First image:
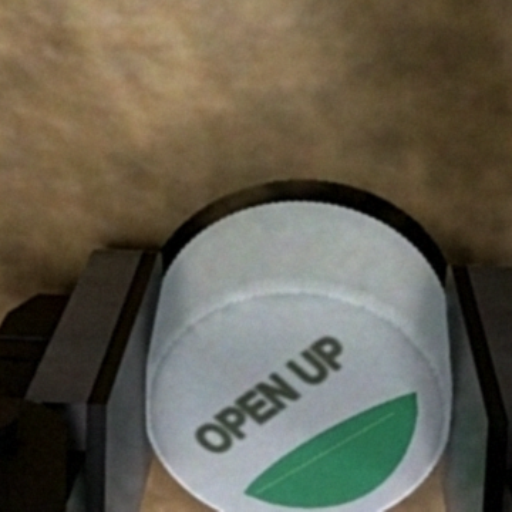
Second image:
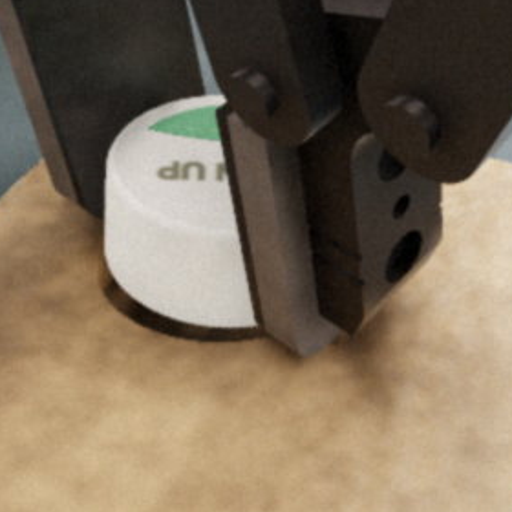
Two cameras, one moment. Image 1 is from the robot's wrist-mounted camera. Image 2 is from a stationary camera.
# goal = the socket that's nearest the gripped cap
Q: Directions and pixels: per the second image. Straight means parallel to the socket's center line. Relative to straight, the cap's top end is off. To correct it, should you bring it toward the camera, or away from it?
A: away

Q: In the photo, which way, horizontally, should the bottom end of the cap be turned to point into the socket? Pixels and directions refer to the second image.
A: Right

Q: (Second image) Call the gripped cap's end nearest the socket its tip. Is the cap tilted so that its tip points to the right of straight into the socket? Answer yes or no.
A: no

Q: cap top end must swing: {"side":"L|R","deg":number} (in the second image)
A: {"side":"L","deg":3}
